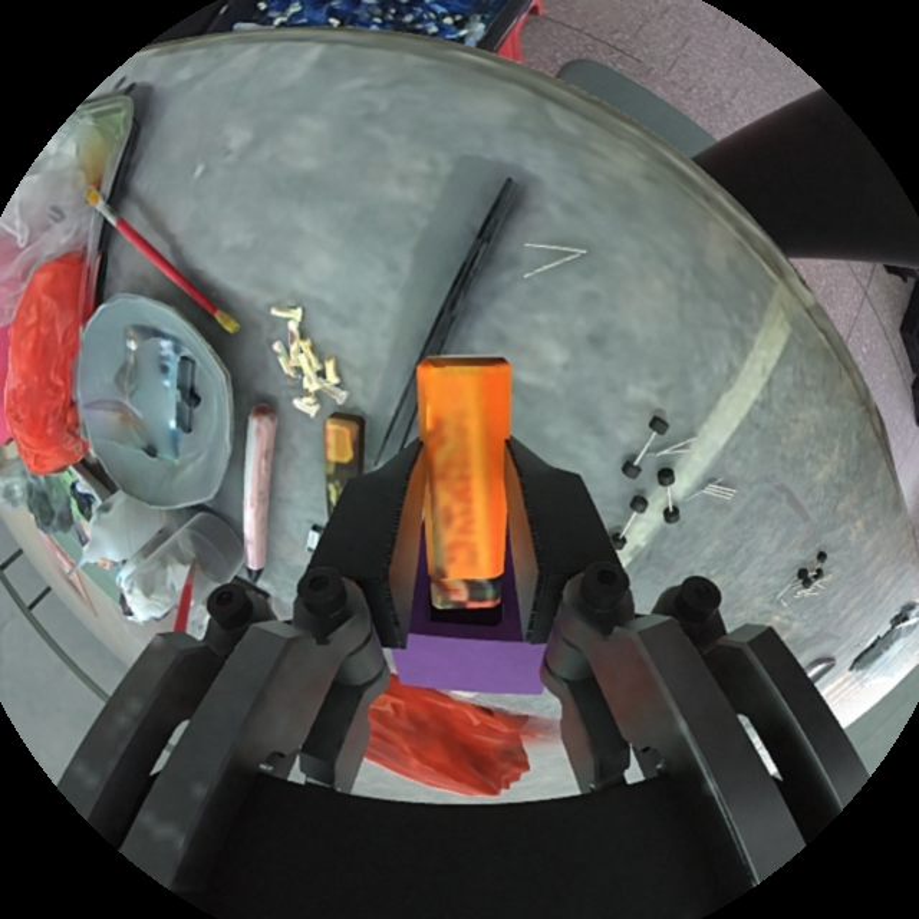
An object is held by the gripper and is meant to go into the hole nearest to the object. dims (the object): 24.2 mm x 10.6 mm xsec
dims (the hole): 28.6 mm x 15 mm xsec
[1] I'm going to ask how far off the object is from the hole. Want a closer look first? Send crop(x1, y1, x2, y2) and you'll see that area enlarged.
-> crop(310, 270, 700, 660)
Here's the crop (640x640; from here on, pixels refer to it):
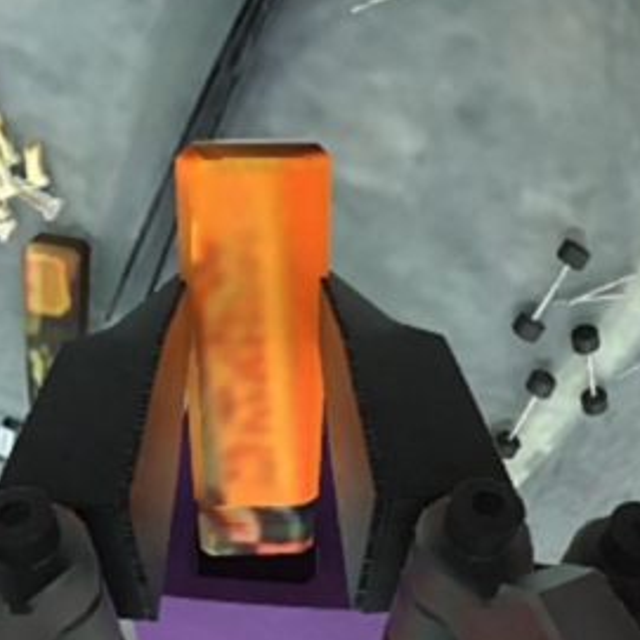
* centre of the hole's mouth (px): (252, 554)
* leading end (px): (256, 543)
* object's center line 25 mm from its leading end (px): (255, 449)
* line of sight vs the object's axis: 47°
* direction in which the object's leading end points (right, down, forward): [0.01, 0.94, 0.35]
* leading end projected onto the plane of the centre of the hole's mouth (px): (256, 552)
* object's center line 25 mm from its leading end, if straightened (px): (256, 457)

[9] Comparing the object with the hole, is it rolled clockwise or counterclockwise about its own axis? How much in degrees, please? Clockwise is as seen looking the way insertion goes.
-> 8° counterclockwise

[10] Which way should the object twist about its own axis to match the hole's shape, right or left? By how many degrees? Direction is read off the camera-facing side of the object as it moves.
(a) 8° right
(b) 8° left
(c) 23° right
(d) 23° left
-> b

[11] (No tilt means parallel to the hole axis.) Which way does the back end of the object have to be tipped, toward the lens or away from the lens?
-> Toward the lens

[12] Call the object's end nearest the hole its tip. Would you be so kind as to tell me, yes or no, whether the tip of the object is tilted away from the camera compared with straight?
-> No
